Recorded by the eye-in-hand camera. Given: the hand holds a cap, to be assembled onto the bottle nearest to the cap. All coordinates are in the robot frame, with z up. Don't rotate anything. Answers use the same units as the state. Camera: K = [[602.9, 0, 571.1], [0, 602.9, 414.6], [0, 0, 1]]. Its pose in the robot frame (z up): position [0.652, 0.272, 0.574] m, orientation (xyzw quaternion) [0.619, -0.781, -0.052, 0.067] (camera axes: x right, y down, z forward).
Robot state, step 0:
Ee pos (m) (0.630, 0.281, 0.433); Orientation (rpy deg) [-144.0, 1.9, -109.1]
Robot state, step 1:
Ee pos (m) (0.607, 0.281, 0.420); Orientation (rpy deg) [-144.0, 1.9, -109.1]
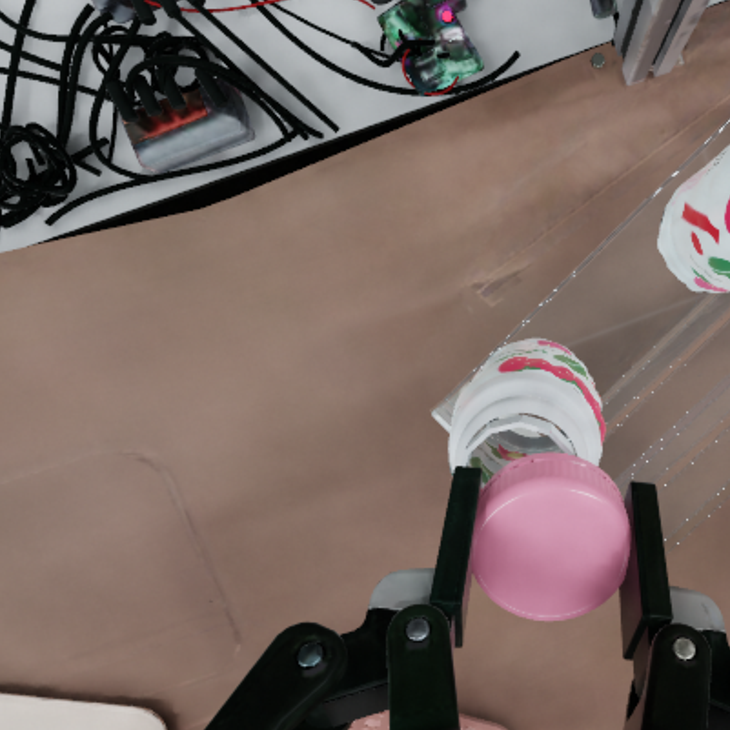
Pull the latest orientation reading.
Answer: [-144.0, 1.9, -109.1]
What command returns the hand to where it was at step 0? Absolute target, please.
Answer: (0.630, 0.281, 0.433)
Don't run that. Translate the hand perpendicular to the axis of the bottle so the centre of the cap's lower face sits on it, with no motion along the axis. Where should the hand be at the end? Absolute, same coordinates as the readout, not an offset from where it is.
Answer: (0.617, 0.288, 0.420)
